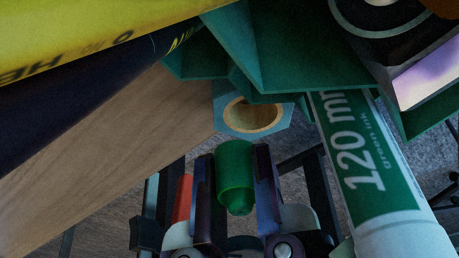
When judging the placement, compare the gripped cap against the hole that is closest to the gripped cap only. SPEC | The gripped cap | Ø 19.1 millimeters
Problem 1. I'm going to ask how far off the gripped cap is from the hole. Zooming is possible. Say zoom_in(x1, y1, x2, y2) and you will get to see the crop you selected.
zoom_in(140, 50, 330, 240)
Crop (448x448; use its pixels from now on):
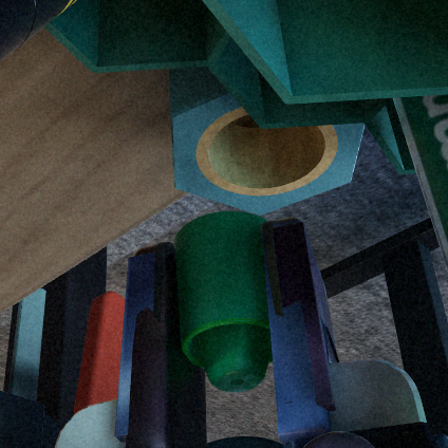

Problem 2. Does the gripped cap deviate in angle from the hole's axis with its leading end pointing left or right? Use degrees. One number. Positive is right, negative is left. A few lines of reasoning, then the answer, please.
Leading end at [226, 242]
20 mm back along its center line: [234, 343]
If it were straight, that would be at [234, 344]
The difference has a component of 0.2 px left
At about 6.15 px/mm, that's 0.2 / 6.15 = 0.0 mm
Its tail end leans asin(0.0 / 20) = 0° that way
Final answer: 0

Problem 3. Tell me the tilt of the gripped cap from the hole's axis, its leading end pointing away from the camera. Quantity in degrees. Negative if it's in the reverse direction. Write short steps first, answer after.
Leading end at [226, 242]
20 mm back along its center line: [234, 343]
If it were straight, that would be at [234, 344]
The difference has a component of 1.0 px toward the camera
At about 2.82 px/mm, that's 1.0 / 2.82 = 0.4 mm
Its tail end leans asin(0.4 / 20) = 1° that way, so its leading end points away from the camera
Final answer: 1

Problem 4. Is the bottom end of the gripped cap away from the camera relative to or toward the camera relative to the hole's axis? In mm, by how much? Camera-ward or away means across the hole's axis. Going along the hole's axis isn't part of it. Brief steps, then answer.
Leading end at [226, 242], hole at [266, 152]
Gap along the axis ≈ 13.6 mm
Pushed straight in, it lands at [221, 184]
Its miss has a component of 27.0 px away from the camera
Scale that way ≈ 3.43 px/mm
Offset = 27.0 / 3.43 = 7.9 mm
Final answer: 7.9 mm away
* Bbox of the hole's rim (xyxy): [208, 111, 325, 188]
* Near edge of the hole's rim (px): [264, 111]
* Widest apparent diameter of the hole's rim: 117 px
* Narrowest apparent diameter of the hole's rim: 76 px
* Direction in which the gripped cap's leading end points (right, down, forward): [-0.05, -0.77, 0.64]
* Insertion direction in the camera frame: [-0.05, -0.78, 0.62]
